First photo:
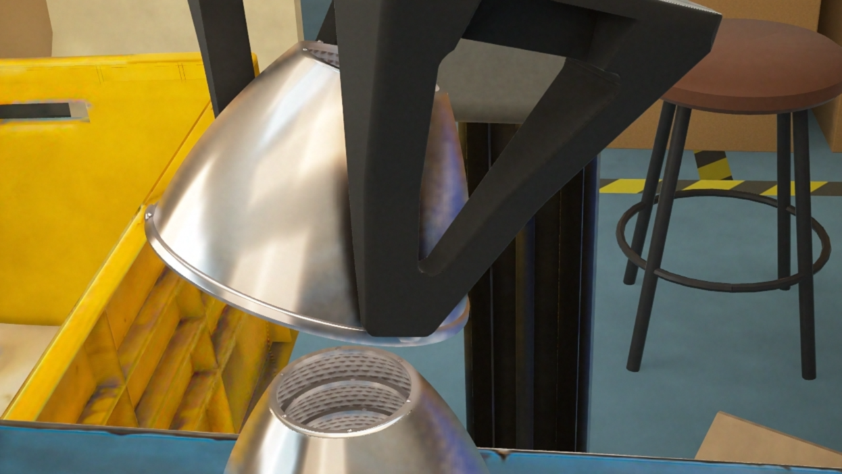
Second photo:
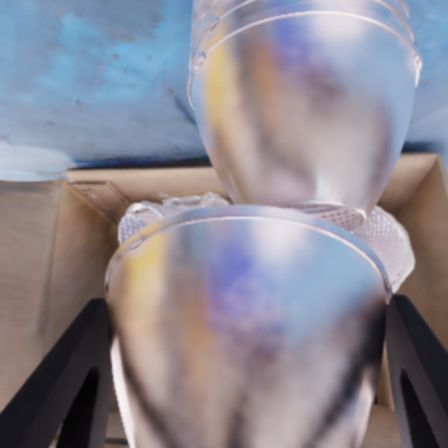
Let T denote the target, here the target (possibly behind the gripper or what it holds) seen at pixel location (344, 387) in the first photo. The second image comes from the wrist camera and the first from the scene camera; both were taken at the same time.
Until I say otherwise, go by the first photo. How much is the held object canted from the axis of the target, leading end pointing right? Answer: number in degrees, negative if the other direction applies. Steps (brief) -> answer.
Leading end at (310, 265)
20 mm back along its center line: (337, 179)
If it were straight, that would be at (301, 181)
The difference has a component of 35.7 px right
At about 4.83 px/mm, that's 35.7 / 4.83 = 7.4 mm
Its back end leans asin(7.4 / 20) = 22° that way, so its leading end points left
Answer: -22
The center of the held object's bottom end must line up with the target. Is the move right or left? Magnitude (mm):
right, 4.6 mm
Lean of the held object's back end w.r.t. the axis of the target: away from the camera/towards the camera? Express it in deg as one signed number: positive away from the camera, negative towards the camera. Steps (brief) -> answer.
If it were straight, the held object would be seen about 61° from end-on
It's seen about 70° from end-on
Its back end leans 70 - 61 = 9° away from the camera, so its leading end points towards the camera
Answer: 9
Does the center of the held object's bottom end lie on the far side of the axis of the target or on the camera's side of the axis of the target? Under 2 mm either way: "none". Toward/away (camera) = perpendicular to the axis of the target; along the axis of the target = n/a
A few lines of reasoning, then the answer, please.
The first photo: leading end at (310, 265), target at (344, 387)
The second photo: leading end at (244, 299), target at (306, 223)
Let g be the gap along the axis, d the offset away from the first photo's camera, and s the offset to the right in the first photo
s ≈ -4.6 mm
In the first photo it looks 26.5 mm out along the axis: 0.81 g + 0.58 d + 0.01 s = 26.5
In the second photo it looks -16.9 mm across the axis (right is positive): -0.9 d + 0.43 s = -16.9
Solving: g = 20.9 mm, d = 16.6 mm
Answer: far side
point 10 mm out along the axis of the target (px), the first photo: (340, 347)
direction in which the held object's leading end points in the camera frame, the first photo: [-0.31, 0.91, 0.29]
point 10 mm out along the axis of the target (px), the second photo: (308, 259)
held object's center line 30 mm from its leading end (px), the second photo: (241, 427)
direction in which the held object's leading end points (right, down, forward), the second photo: [0.05, -0.69, 0.72]
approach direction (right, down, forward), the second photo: [0.02, -0.92, 0.40]
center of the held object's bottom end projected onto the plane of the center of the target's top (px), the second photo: (244, 223)
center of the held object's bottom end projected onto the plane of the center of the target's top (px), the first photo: (318, 346)
